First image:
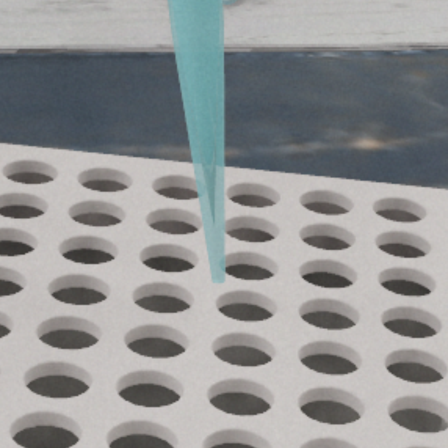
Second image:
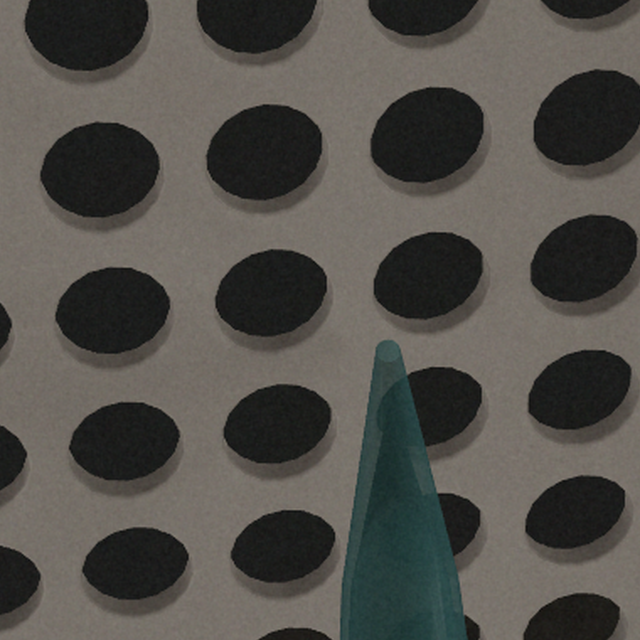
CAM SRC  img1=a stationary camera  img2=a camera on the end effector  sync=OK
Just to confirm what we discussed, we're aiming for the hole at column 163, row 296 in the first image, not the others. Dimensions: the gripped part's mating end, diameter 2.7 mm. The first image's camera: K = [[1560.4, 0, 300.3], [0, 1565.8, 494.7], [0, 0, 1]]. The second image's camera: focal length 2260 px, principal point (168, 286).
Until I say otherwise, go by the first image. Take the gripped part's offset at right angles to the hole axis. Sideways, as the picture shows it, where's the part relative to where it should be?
Too far right
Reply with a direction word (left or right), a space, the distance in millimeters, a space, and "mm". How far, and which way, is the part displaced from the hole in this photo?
right 7 mm
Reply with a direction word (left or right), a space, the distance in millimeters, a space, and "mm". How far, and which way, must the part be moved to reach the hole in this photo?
left 7 mm
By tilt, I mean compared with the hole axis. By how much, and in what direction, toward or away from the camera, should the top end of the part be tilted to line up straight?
9.4° toward the camera
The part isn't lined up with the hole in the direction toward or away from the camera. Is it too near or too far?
Too near
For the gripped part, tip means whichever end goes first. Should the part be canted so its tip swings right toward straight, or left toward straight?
Left
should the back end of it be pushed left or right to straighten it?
right
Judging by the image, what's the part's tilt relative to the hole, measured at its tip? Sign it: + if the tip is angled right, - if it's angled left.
9.2°
